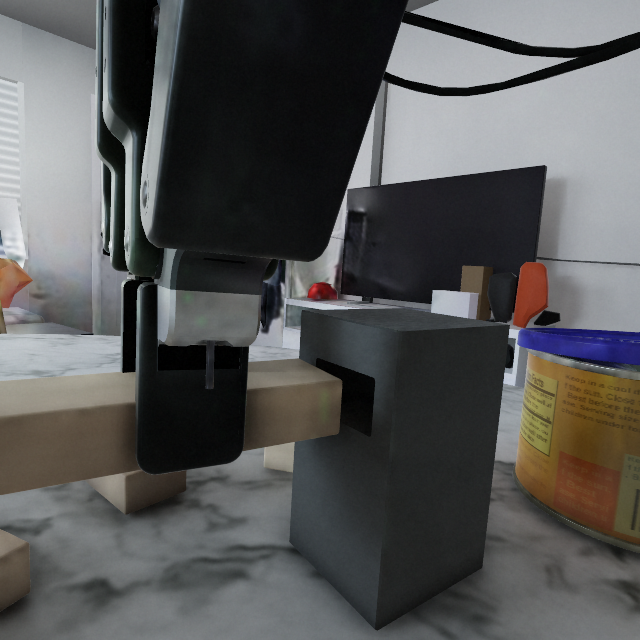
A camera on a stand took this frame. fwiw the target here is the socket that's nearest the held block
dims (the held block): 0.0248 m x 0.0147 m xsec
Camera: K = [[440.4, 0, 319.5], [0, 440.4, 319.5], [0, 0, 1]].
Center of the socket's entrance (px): (341, 394)
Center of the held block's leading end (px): (318, 393)
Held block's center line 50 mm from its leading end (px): (123, 417)
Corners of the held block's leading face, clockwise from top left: (299, 357), (344, 379), (340, 434), (296, 404)
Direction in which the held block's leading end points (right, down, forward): [0.87, -0.02, 0.50]
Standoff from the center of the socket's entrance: 4.1 mm
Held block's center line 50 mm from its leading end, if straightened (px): (127, 422)
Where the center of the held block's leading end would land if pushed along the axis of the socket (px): (330, 391)

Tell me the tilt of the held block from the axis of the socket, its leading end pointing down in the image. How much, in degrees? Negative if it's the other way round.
1

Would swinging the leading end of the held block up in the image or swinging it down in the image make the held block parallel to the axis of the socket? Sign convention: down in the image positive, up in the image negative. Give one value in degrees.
-1

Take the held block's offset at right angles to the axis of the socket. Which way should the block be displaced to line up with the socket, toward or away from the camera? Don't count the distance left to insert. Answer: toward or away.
toward

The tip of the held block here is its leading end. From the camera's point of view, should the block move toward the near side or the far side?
Toward the near side.

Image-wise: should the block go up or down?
Down

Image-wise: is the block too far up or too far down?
Too far up

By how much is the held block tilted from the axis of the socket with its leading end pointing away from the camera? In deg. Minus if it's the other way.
-6

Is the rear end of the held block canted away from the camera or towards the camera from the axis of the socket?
Away
